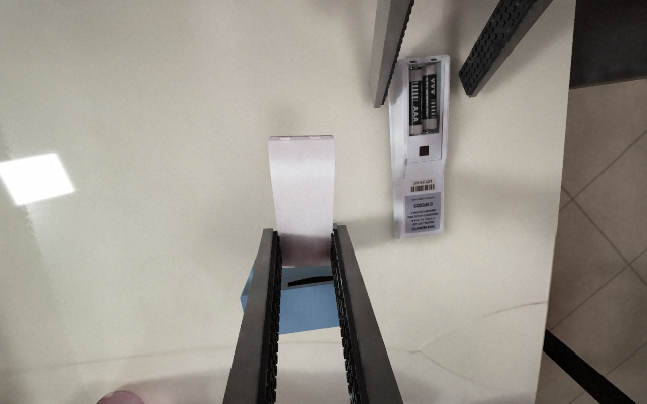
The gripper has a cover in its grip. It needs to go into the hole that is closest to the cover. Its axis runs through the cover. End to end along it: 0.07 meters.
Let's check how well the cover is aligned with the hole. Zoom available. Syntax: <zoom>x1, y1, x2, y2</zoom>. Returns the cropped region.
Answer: <zoom>220, 130, 430, 340</zoom>
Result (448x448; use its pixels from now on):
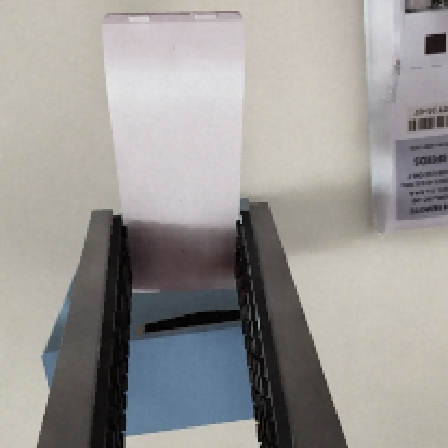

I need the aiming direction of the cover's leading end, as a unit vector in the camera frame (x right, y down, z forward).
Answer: [-0.01, 0.82, 0.57]

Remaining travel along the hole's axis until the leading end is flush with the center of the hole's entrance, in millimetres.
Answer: 9 mm

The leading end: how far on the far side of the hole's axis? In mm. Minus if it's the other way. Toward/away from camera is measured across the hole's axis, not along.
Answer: 0

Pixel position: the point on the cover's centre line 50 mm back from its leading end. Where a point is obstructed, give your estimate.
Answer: (177, 112)

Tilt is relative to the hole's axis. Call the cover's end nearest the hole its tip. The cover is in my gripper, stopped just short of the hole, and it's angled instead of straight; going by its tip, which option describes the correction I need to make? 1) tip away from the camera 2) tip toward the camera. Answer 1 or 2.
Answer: 2

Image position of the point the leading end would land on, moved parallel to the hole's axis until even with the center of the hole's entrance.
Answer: (189, 319)

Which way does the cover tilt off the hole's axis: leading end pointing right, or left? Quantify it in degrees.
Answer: Left, 4°

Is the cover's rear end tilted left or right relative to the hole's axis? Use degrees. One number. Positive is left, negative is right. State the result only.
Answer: -4

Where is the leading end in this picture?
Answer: (184, 287)

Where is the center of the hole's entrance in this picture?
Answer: (200, 318)
